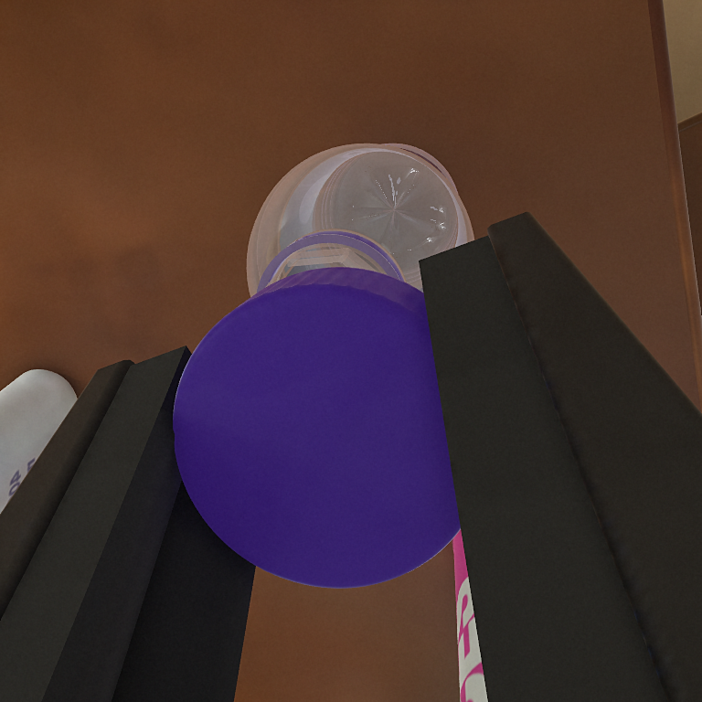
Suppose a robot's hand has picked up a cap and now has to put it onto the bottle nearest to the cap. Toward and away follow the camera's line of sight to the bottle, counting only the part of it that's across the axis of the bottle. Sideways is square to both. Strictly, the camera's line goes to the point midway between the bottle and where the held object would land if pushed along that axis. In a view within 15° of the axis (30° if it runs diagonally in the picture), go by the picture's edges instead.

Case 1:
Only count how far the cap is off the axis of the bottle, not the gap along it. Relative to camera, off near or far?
Near
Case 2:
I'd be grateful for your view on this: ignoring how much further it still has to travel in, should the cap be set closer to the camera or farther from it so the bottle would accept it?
farther
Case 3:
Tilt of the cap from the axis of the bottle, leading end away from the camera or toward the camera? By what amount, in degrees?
Away, 3°
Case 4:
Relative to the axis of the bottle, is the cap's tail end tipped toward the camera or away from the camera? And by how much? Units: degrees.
Toward, 3°
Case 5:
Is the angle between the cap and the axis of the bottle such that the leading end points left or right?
Right
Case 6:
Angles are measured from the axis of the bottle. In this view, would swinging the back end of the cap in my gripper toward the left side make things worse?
Yes
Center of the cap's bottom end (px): [342, 410]
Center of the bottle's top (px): [323, 323]
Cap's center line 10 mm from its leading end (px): [325, 441]
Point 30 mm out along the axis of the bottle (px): [289, 376]
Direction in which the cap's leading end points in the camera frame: [0.16, -0.23, 0.96]
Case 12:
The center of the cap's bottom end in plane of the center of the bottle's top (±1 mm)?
No
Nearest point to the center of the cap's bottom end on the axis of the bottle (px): [253, 433]
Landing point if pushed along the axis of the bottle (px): [379, 306]
